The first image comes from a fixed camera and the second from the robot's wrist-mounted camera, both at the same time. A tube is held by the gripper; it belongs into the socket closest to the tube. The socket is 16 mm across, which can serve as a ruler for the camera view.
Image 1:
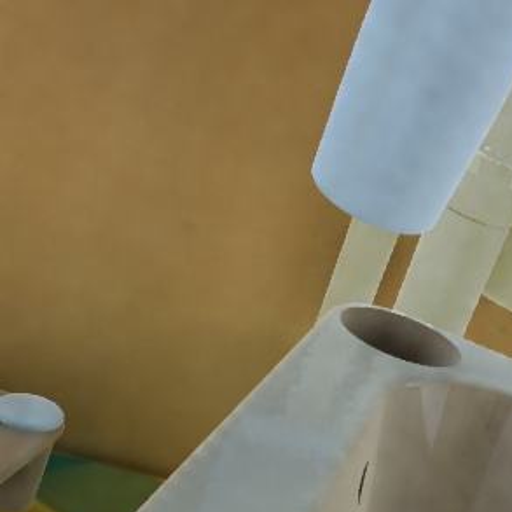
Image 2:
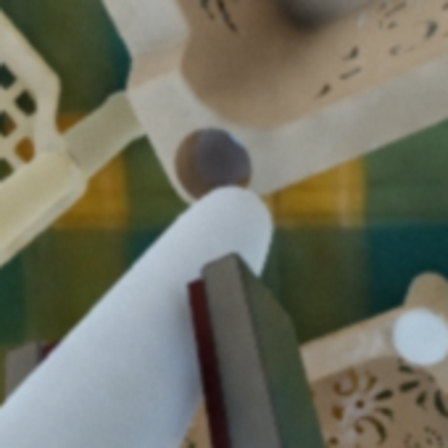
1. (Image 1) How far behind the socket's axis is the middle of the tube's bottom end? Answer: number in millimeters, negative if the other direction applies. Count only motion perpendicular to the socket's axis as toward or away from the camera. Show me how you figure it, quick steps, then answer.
Image 1: leading end at (373, 198), socket at (402, 337)
Image 2: leading end at (232, 226), socket at (212, 166)
Let g be the gap along the axis, d the offset away from image 1's camera, and s the offset to the right in image 1
s ≈ -9.1 mm
In image 1 it looks 14.1 mm out along the axis: 0.94 g + 0.34 d + 0.01 s = 14.1
In image 2 it looks 5.8 mm out along the axis: 0.43 g + 0.86 d - 0.27 s = 5.8
Solving: g = 16.7 mm, d = -4.5 mm
Answer: -4.5
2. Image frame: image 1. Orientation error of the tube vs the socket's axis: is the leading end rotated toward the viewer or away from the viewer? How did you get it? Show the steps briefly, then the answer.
If it were straight, the tube would be seen about 76° from end-on
It's seen about 66° from end-on
Its rear end leans 76 - 66 = 10° toward the viewer, so its leading end points away from the viewer
Answer: Away
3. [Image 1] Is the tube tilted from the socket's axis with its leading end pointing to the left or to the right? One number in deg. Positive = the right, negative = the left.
-4
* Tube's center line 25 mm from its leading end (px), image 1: (462, 5)
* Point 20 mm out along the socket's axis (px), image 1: (457, 196)
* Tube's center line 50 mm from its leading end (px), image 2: (174, 311)
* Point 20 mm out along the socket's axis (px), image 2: (181, 202)
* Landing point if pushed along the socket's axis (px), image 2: (254, 194)
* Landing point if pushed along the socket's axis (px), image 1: (327, 322)
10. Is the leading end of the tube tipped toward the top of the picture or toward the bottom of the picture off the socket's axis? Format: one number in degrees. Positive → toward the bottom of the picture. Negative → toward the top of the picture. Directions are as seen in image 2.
9
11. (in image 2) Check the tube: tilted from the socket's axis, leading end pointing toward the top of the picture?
No
